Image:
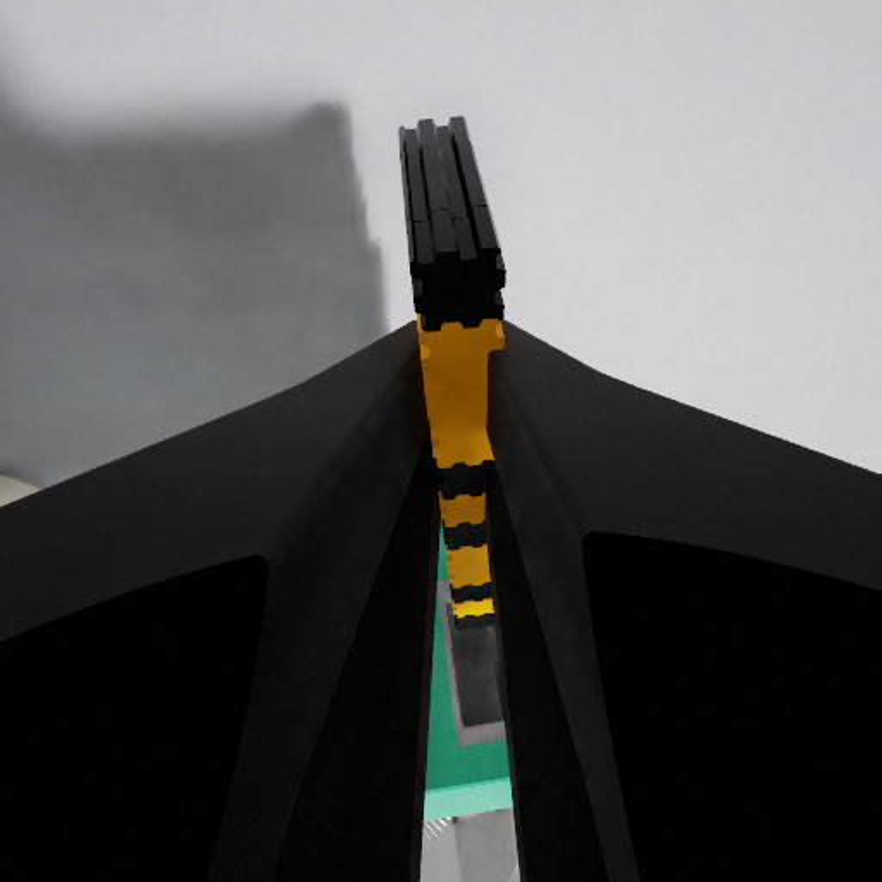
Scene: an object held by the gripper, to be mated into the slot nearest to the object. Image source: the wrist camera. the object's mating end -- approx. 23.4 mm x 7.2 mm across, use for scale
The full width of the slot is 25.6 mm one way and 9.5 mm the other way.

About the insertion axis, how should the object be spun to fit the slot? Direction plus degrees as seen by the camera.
CCW 2.3°
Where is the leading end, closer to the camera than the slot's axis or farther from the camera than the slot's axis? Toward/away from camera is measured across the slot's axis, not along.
farther
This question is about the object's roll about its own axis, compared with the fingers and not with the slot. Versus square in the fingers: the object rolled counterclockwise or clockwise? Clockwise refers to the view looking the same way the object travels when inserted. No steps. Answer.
counterclockwise
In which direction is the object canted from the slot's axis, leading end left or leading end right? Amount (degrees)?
0.5° left
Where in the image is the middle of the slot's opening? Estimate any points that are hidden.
(475, 651)
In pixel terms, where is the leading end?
(468, 570)
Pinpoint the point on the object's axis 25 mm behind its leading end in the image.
(464, 502)
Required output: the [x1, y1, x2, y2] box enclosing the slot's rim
[443, 586, 513, 728]
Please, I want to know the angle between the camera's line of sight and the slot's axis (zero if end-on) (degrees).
17.8
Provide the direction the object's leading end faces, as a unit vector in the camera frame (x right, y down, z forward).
[0.06, 0.62, 0.78]
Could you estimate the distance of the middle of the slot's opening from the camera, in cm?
11.3 cm
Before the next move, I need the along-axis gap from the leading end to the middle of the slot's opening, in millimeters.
9.4
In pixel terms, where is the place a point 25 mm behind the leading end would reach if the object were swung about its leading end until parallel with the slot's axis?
(463, 500)
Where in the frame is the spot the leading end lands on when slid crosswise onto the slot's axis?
(474, 634)
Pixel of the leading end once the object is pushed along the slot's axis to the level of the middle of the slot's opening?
(469, 590)
